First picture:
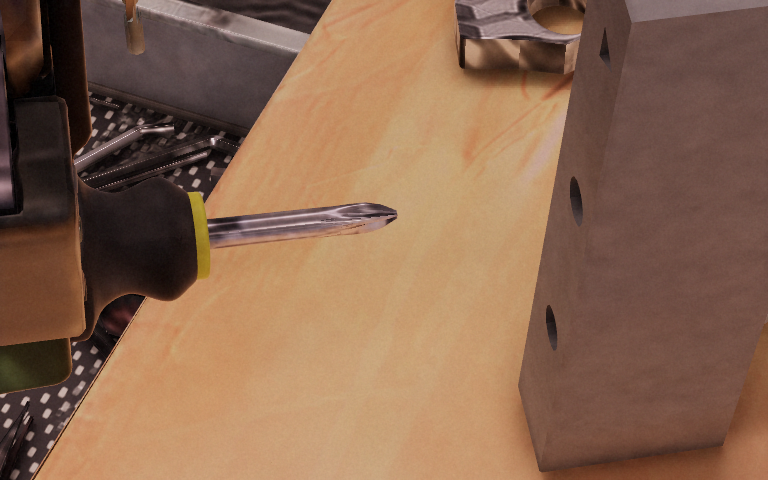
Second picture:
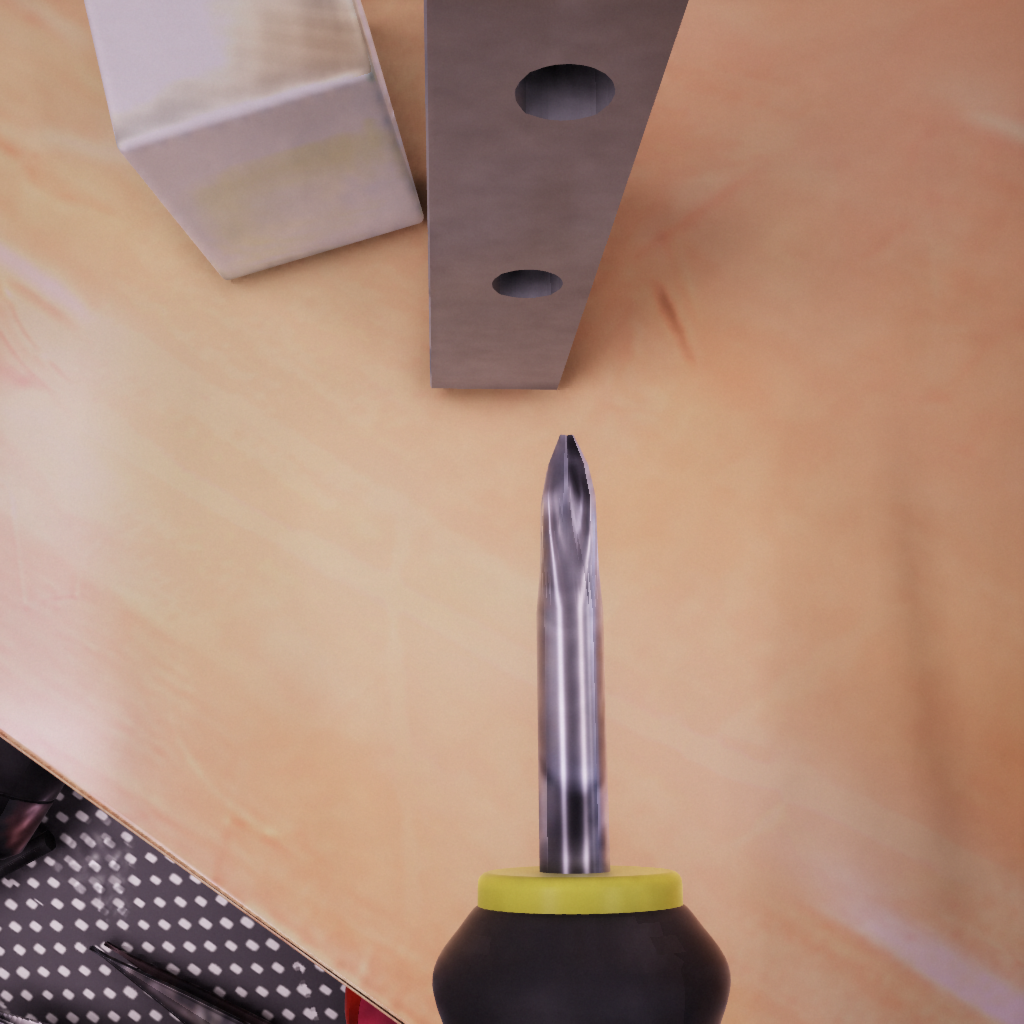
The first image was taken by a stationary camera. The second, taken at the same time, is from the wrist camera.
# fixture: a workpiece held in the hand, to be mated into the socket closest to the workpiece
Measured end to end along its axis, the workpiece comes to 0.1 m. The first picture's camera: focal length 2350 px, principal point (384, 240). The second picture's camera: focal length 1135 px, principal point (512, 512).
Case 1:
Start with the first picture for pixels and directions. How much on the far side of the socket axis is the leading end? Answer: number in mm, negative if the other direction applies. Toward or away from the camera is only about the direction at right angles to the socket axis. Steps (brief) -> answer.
The first picture: leading end at (396, 214), socket at (576, 201)
The second picture: leading end at (566, 436), socket at (564, 94)
Let g be the gap along the axis, d the offset away from the first picture's camera, and s the offset downward in the first picture
s ≈ -2.0 mm
In the first picture it looks 34.4 mm out along the axis: 0.98 g + 0.22 d = 34.4
In the second picture it looks -0.4 mm across the axis (right is positive): -0.65 d + 0.76 s = -0.4
Solving: g = 35.5 mm, d = -1.7 mm
Final answer: -1.7
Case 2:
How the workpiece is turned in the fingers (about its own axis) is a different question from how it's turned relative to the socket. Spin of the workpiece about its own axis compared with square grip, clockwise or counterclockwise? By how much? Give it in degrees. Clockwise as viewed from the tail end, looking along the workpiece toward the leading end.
7° clockwise
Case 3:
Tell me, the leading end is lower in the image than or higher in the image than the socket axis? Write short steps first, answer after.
Leading end at (396, 214), socket at (576, 201)
Gap along the axis ≈ 35.6 mm
Pushed straight in, it lands at (576, 190)
Its miss has a component of 10.4 px up in the image
Scale that way ≈ 5.14 px/mm
Offset = 10.4 / 5.14 = 2.0 mm
Final answer: Higher
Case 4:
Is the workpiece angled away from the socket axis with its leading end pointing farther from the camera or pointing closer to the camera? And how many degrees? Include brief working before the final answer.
If it were straight, the workpiece would be seen about 82° from end-on
It's seen about 80° from end-on
Its tail end leans 82 - 80 = 2° closer to the camera, so its leading end points farther from the camera
Final answer: 2° farther
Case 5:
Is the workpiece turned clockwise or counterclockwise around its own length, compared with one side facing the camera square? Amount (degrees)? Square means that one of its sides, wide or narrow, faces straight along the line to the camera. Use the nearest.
35° counterclockwise
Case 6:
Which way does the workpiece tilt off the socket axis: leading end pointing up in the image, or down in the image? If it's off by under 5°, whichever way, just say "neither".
neither
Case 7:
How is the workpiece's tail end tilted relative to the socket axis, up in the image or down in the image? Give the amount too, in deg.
1° up
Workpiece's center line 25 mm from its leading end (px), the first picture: (268, 228)
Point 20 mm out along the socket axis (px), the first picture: (476, 214)
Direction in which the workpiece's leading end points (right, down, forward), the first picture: [0.98, -0.11, 0.16]
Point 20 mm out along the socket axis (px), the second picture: (567, 284)
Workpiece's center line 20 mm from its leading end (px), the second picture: (570, 659)
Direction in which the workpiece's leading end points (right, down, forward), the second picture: [-0.01, -0.97, 0.24]
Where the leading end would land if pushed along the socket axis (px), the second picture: (559, 78)
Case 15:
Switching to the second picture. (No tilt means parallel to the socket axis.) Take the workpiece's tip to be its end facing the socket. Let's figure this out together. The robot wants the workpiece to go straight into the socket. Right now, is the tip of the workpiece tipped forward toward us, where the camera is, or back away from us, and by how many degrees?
Back away from us, 2 degrees.
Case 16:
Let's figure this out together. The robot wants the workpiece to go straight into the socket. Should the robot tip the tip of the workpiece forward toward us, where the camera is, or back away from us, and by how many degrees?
Forward toward us, 2 degrees.
